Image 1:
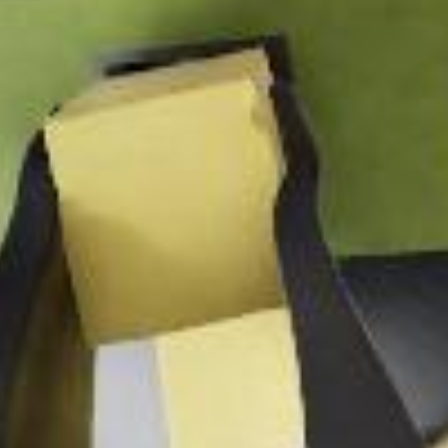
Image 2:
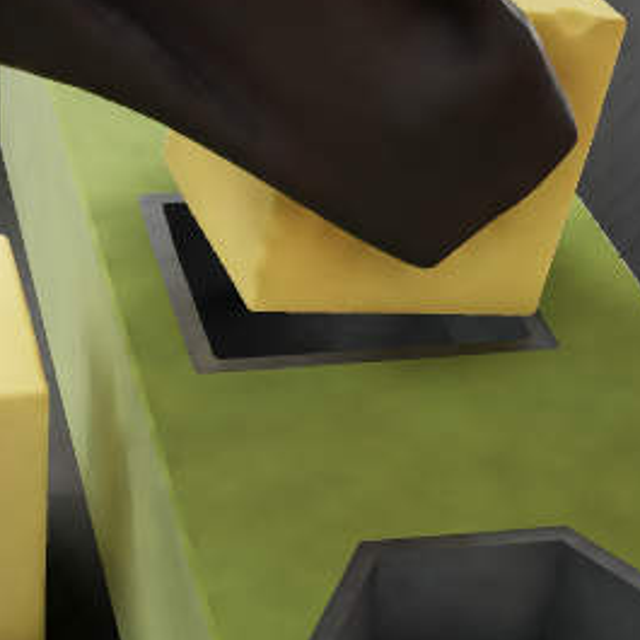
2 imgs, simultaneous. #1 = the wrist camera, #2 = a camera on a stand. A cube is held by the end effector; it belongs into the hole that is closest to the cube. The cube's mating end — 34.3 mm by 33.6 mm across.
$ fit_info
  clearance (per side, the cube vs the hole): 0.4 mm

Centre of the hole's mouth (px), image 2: (338, 269)
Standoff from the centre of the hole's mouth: 4.1 mm

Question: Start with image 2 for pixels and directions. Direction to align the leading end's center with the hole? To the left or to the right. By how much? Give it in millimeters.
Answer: Left, 0.3 mm
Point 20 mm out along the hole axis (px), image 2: (352, 102)

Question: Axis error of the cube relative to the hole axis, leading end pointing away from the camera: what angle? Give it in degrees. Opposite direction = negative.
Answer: -2

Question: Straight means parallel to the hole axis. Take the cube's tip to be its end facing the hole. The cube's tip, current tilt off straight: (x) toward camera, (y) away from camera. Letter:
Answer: x
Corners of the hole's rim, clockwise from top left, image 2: (158, 202), (446, 192), (534, 342), (214, 359)
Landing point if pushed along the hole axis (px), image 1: (202, 140)
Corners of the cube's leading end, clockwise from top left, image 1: (97, 80), (267, 45), (307, 220), (132, 253)
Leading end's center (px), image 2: (343, 237)

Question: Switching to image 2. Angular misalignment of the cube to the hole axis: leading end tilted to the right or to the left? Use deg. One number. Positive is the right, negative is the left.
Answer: -8

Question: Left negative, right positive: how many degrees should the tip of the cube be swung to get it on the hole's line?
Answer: 8°
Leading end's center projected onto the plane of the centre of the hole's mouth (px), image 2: (340, 270)

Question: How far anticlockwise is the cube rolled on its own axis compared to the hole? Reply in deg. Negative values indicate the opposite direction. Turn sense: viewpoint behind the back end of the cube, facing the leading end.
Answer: +6
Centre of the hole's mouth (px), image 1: (201, 141)
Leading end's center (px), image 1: (200, 149)
